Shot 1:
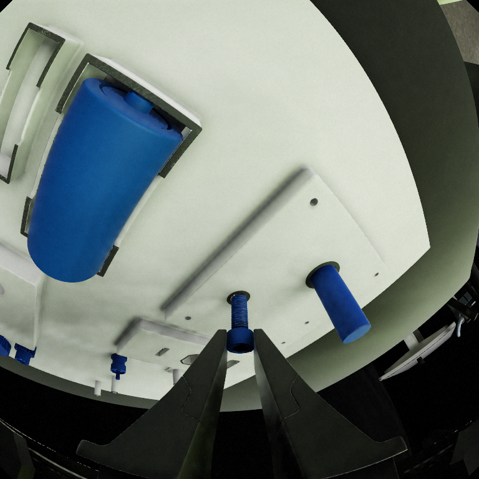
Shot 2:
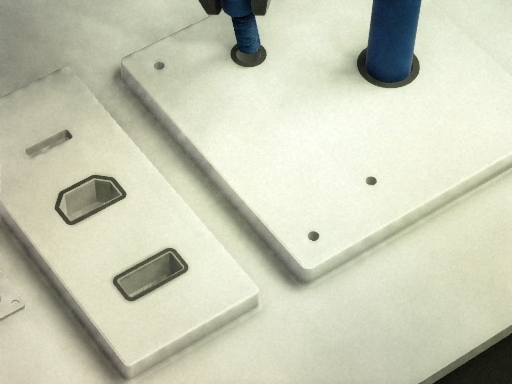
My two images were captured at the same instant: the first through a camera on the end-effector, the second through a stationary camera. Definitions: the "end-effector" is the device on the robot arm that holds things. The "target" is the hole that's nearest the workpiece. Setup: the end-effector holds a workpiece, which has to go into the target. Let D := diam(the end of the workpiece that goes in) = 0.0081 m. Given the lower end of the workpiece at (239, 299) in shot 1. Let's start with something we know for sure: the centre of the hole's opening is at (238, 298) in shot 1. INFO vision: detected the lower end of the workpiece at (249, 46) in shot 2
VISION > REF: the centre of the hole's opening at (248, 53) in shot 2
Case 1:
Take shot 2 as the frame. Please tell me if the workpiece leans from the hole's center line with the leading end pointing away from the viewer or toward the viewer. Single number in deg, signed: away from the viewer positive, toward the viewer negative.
-1

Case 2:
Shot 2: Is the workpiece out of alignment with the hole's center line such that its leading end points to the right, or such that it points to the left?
right

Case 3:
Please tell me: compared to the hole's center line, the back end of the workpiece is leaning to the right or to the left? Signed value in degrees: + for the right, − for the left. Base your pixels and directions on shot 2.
-10

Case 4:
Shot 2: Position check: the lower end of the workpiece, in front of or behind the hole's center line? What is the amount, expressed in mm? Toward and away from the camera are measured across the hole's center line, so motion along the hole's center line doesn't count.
behind, 2 mm

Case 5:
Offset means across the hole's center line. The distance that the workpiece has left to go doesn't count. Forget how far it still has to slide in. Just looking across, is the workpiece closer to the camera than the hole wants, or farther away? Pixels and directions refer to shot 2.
farther away
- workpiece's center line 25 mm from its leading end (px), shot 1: (240, 342)
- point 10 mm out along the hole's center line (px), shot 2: (249, 34)
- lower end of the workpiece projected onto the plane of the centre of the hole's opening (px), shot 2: (249, 50)
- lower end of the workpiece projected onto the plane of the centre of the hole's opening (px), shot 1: (238, 296)
